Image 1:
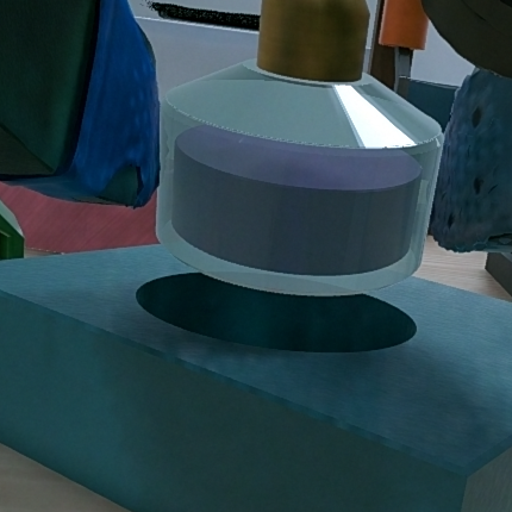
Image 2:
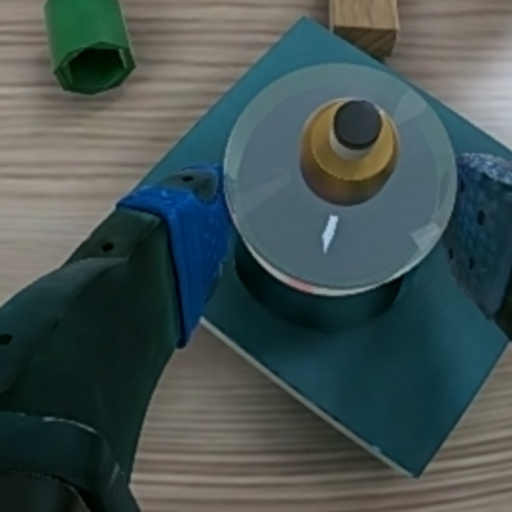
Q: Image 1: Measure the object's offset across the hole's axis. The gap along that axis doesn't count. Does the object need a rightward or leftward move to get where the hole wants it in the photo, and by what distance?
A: Leftward, 0.6 mm
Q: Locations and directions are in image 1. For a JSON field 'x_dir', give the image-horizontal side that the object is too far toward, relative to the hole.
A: right
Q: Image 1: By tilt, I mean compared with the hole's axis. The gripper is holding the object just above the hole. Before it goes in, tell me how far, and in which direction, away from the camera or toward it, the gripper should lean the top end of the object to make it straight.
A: 10 degrees, away from the camera
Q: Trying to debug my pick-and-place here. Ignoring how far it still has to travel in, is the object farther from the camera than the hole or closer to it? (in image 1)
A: Farther
